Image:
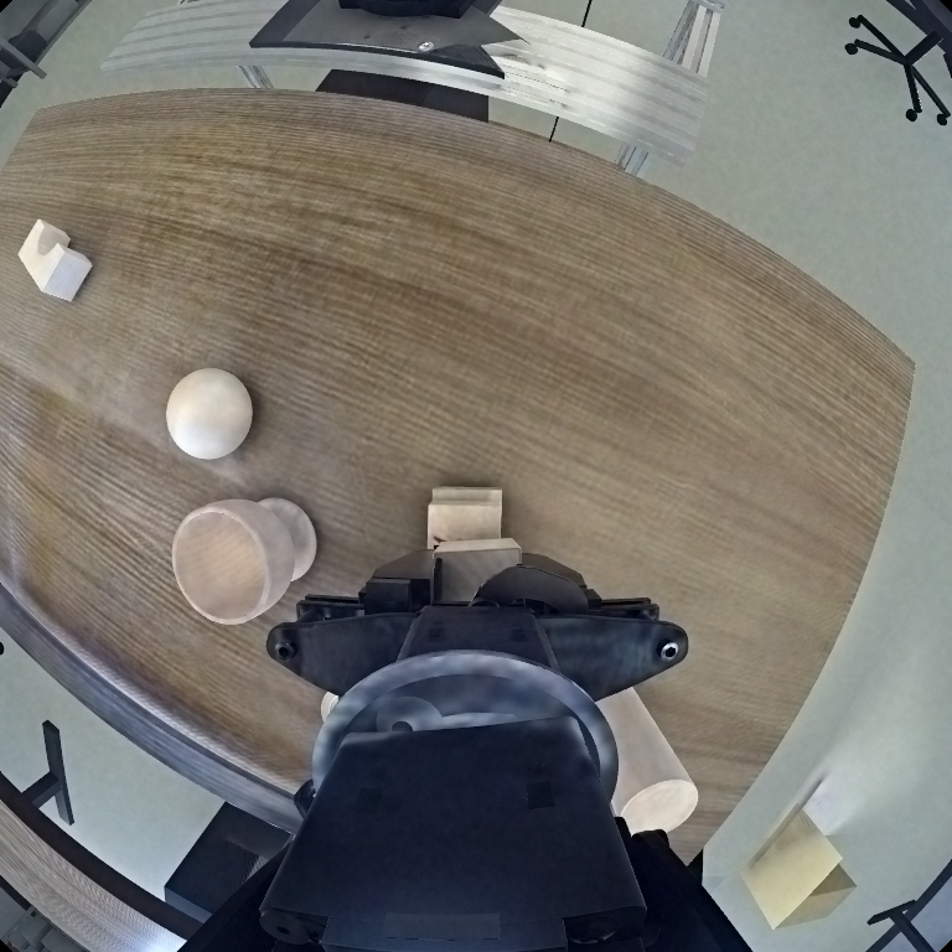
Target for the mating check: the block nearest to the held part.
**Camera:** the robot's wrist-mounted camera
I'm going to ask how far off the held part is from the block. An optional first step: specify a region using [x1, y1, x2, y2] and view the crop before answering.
[340, 450, 610, 720]
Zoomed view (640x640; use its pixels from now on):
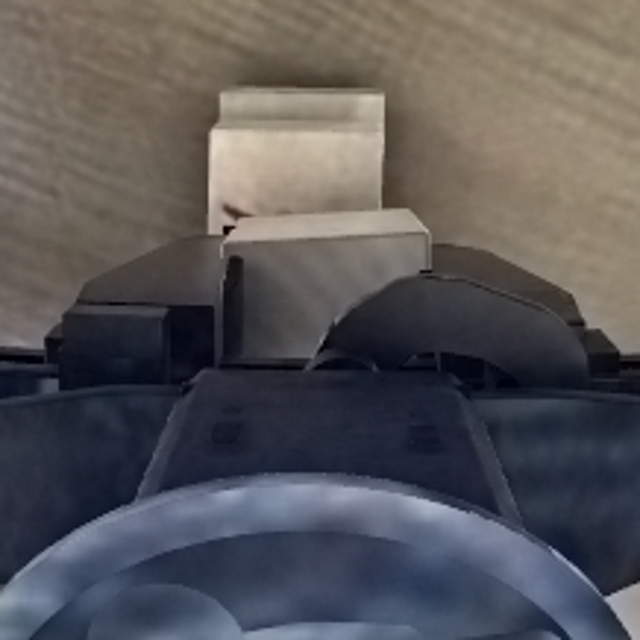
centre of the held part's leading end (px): (324, 300)
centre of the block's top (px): (291, 305)
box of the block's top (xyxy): [204, 125, 386, 469]
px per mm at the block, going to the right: 5.9
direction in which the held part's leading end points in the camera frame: [0.01, 0.04, 1.00]
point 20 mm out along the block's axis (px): (286, 341)
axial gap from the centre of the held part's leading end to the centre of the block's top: 3.5 mm
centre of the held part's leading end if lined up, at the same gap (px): (290, 311)
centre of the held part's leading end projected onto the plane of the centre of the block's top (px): (324, 295)

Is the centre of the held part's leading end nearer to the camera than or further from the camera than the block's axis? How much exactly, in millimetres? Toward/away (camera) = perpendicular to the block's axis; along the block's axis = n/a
nearer, 2.4 mm

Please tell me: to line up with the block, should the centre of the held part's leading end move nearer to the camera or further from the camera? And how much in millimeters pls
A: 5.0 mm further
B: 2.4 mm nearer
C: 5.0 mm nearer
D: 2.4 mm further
D

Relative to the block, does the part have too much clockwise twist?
No.

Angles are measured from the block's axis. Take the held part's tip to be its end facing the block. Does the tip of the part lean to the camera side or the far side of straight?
It leans to the far side, by 4.9°.
